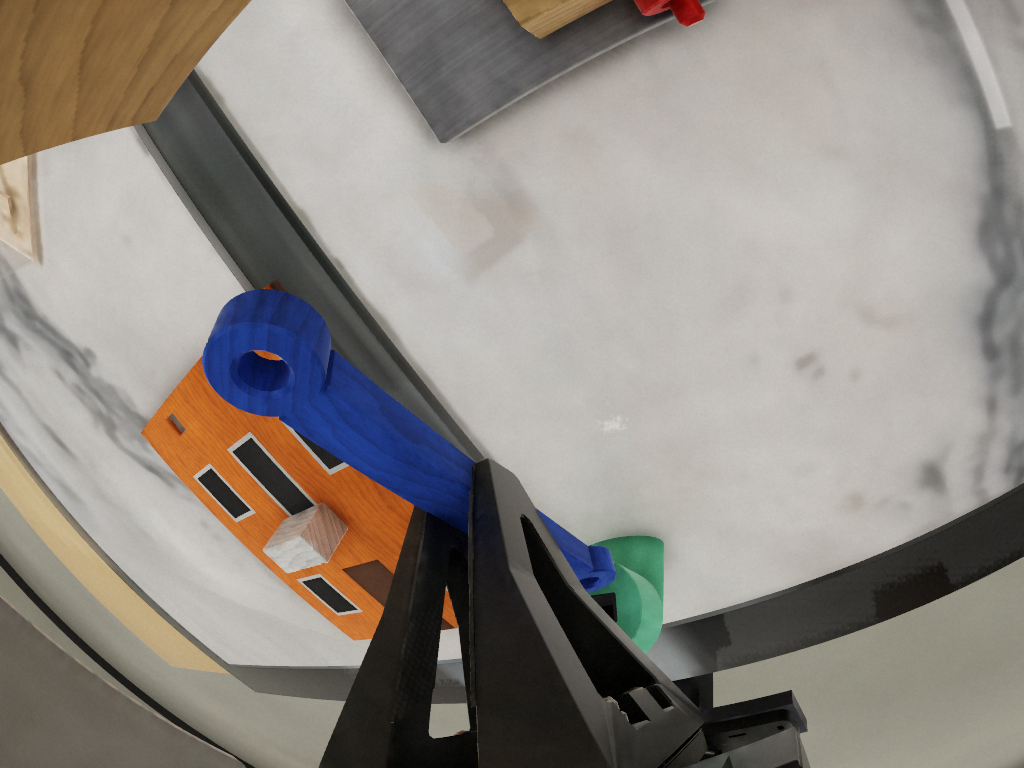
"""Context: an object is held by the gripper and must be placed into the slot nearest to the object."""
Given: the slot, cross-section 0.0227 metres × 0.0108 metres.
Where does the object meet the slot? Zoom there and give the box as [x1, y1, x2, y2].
[520, 500, 680, 660]
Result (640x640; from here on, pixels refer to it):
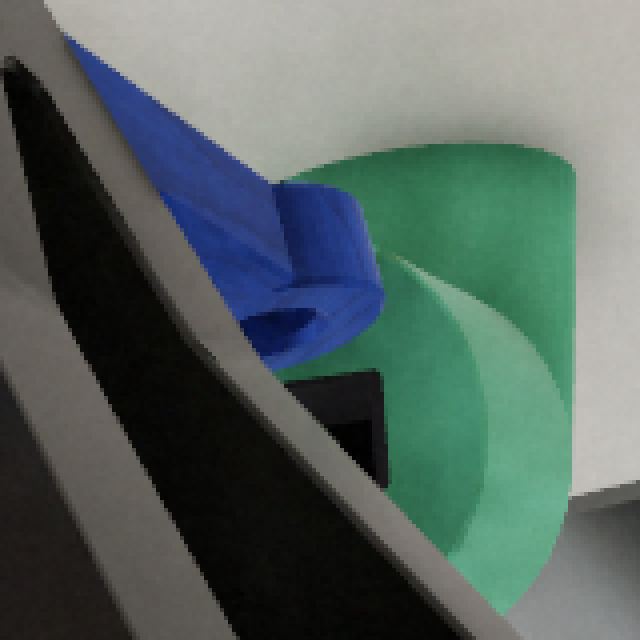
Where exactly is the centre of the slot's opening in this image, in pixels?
(261, 445)
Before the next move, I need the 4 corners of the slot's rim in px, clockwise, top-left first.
(152, 405), (367, 376), (375, 485), (156, 509)
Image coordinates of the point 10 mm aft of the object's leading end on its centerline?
(257, 287)
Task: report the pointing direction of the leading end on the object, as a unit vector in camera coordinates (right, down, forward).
[0.51, 0.54, 0.67]
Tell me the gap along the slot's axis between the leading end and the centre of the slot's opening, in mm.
9.9
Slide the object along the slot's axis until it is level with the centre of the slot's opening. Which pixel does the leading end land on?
(335, 327)
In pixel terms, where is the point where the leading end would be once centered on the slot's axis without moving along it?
(222, 436)
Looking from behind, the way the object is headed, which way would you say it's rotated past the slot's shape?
Counterclockwise.
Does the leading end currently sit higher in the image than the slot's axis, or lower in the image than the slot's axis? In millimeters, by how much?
13.4 mm higher
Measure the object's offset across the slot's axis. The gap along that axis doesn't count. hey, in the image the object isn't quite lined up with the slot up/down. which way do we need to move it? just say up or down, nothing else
down
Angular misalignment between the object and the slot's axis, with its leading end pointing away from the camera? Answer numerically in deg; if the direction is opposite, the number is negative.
-4
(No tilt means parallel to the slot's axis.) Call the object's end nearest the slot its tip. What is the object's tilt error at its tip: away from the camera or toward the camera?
The tip is off by 4° toward the camera.
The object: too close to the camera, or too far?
Too close
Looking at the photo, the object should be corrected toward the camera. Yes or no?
No
